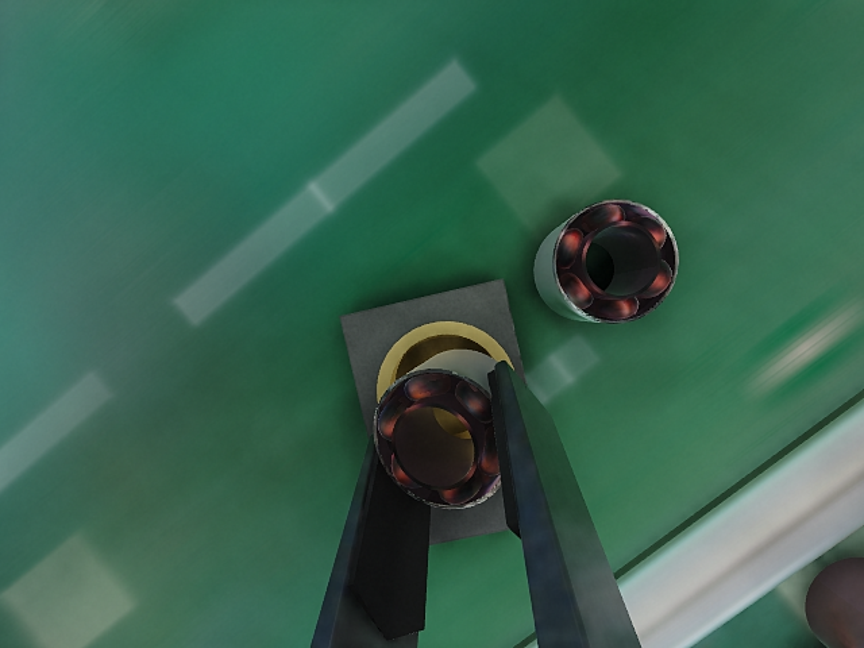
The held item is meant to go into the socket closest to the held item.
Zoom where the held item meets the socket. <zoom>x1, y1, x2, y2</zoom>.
<zoom>320, 250, 620, 550</zoom>
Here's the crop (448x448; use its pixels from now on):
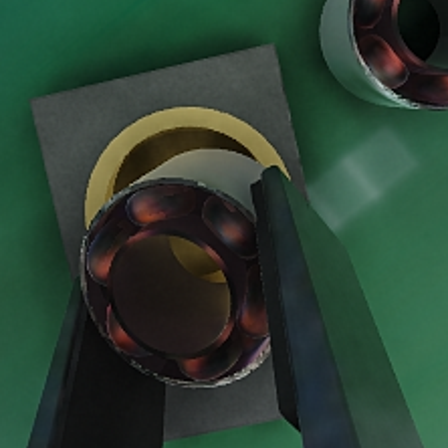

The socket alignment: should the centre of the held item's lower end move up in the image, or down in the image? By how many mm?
up, 4.2 mm

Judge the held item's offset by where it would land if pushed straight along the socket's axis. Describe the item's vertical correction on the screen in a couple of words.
Move it up

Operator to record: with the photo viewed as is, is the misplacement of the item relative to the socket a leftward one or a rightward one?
Rightward

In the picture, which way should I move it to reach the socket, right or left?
left

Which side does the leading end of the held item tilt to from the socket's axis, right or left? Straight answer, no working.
right

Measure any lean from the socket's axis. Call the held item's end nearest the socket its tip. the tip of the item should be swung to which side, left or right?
left

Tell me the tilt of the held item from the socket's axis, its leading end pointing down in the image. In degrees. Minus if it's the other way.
-5

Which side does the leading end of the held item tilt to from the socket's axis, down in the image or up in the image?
up
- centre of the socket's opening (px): (189, 212)
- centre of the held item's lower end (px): (215, 234)
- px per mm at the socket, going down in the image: 3.7
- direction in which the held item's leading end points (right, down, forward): [0.32, -0.13, 0.94]

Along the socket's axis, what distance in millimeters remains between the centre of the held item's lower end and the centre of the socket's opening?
Can't tell exactly when looking along the axis: about 0 to 12 mm. A side view would settle it.
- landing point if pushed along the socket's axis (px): (214, 227)
